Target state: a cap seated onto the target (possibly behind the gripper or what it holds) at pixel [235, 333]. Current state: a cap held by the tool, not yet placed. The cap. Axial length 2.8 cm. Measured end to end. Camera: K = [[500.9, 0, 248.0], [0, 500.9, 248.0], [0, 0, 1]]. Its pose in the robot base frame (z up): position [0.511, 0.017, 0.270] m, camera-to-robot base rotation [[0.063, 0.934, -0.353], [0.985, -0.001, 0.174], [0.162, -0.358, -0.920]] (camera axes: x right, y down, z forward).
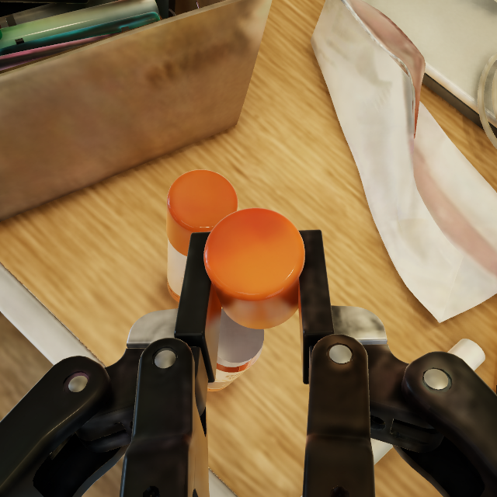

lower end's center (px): (260, 287)
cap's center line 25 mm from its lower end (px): (254, 254)
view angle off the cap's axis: 20 degrees
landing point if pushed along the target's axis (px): (242, 315)
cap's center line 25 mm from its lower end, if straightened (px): (278, 259)

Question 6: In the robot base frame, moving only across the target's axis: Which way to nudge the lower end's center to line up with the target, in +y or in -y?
-y

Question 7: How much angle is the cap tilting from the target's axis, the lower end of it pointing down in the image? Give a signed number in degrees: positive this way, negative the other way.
3

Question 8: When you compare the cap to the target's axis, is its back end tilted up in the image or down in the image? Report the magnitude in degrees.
up, 3 degrees

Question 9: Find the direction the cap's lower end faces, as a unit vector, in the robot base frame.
[0.07, 0.24, -0.97]

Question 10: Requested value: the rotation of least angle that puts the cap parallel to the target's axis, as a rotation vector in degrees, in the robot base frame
[-14, 4, 0]

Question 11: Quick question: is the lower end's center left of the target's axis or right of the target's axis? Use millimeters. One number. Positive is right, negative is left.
2.5

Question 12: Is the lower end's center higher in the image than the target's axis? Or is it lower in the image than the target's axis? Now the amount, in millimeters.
higher, 6.9 mm
